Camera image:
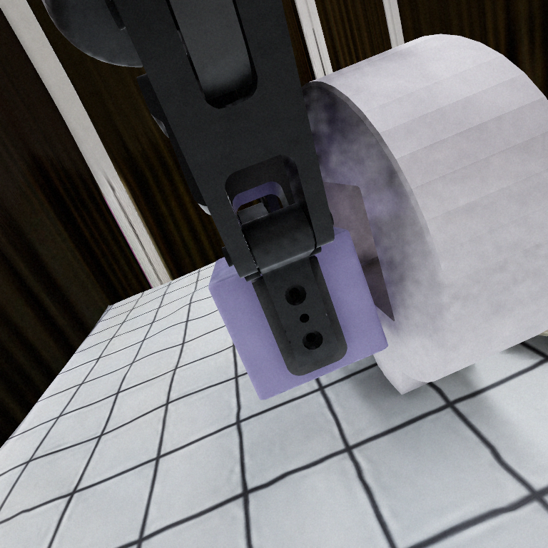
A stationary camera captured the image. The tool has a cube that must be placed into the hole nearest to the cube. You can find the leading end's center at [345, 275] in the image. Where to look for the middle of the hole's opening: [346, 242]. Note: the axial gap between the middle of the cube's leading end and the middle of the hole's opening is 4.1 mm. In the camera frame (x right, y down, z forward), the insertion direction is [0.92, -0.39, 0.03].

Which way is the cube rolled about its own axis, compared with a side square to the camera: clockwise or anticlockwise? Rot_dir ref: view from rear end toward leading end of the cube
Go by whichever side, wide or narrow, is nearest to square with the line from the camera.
clockwise
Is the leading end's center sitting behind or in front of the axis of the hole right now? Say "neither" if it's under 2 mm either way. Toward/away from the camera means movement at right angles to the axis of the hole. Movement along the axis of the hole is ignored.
behind
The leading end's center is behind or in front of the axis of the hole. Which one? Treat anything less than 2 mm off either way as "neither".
behind
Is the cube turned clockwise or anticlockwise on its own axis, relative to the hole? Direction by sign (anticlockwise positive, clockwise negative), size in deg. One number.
7
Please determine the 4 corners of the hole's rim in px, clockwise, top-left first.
[309, 179], [359, 186], [395, 322], [339, 274]
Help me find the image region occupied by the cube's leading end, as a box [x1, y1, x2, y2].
[312, 220, 390, 348]
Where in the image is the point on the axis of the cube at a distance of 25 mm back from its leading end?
[291, 298]
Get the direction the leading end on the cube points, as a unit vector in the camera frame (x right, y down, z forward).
[0.92, -0.39, 0.03]
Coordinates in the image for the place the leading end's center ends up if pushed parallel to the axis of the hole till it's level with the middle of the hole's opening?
[354, 271]
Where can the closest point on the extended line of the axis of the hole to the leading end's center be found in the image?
[337, 246]
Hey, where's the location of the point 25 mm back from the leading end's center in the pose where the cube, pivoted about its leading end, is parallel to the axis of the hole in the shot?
[291, 298]
